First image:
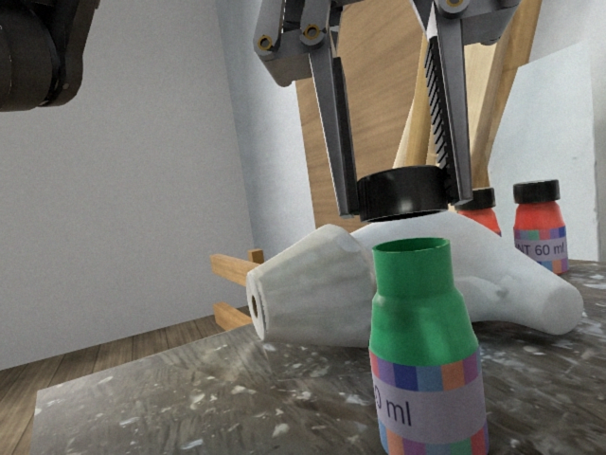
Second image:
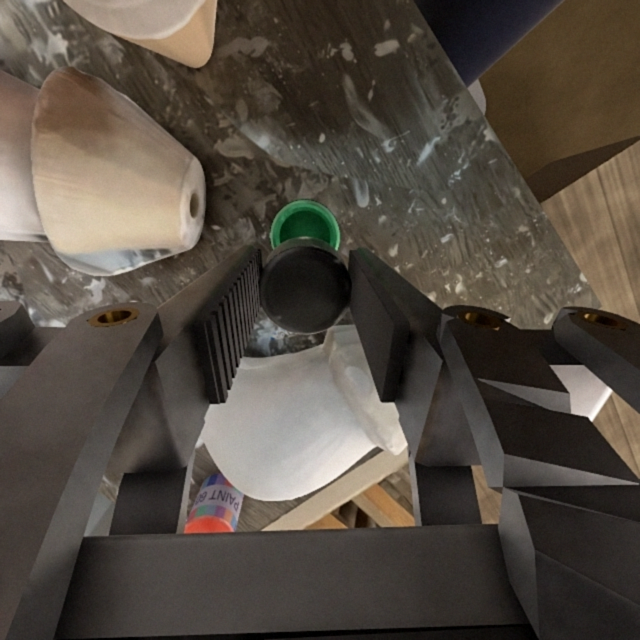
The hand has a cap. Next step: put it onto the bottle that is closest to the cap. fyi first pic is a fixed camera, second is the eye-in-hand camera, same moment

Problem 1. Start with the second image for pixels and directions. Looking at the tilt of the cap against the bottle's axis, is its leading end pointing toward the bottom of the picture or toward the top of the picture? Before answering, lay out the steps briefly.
Leading end at (305, 279)
10 mm back along its center line: (305, 287)
If it were straight, that would be at (305, 283)
The difference has a component of 4.5 px toward the bottom of the picture
At about 2.54 px/mm, that's 4.5 / 2.54 = 1.8 mm
Its rear end leans asin(1.8 / 10) = 10° that way, so its leading end points toward the top of the picture
Answer: up

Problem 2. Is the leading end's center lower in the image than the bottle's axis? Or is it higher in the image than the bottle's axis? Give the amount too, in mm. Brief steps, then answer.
Leading end at (305, 279), bottle at (304, 238)
Gap along the axis ≈ 8.9 mm
Pushed straight on, it lands at (305, 276)
Its miss has a component of 38.0 px toward the bottom of the picture
Scale that way ≈ 2.29 px/mm
Offset = 38.0 / 2.29 = 16.6 mm
Answer: 16.6 mm lower
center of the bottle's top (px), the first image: (410, 244)
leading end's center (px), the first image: (403, 216)
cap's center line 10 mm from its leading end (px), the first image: (399, 193)
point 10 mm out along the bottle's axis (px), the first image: (407, 218)
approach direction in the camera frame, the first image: [0.14, 0.98, 0.10]
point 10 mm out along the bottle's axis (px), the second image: (304, 238)
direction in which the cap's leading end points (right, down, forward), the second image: [-0.06, -0.46, 0.88]
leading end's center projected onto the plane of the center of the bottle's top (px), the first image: (405, 237)

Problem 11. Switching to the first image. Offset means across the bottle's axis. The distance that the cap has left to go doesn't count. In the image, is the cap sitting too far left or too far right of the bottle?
Left

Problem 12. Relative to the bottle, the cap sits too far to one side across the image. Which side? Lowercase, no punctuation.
left
